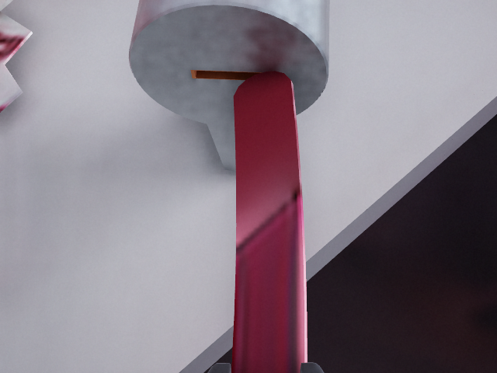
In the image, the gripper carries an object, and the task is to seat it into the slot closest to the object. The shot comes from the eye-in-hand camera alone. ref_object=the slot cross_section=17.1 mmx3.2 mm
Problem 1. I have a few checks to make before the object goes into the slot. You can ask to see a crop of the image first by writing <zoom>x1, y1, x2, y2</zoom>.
<zoom>180, 20, 460, 300</zoom>
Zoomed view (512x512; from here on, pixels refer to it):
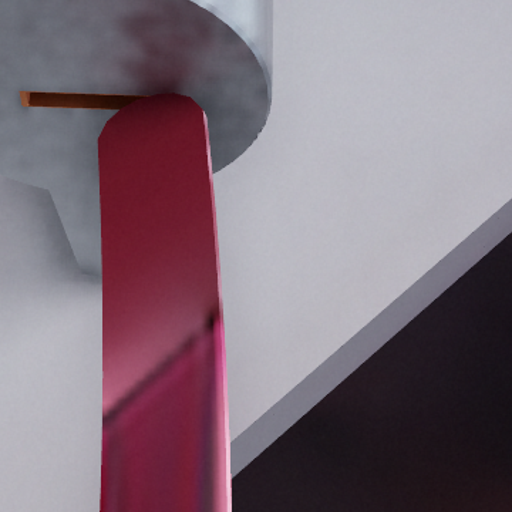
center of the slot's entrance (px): (88, 101)
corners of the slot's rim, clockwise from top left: (25, 91), (149, 96), (150, 110), (28, 106)
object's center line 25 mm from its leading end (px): (153, 259)

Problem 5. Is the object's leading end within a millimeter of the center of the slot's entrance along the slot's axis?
yes
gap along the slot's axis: 0.3 mm
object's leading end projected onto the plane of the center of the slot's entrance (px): (153, 96)

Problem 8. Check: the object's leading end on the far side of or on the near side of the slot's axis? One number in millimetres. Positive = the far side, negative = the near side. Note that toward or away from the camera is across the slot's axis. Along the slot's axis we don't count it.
-2.4

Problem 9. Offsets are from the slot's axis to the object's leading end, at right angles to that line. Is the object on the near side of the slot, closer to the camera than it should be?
Yes

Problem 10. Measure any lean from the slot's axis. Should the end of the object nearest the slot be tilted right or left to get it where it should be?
right

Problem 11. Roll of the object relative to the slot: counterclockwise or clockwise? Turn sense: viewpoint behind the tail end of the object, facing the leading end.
counterclockwise

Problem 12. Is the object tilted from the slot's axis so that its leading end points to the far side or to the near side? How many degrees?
1° to the far side

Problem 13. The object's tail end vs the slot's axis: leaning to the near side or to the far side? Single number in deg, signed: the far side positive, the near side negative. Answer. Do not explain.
-1
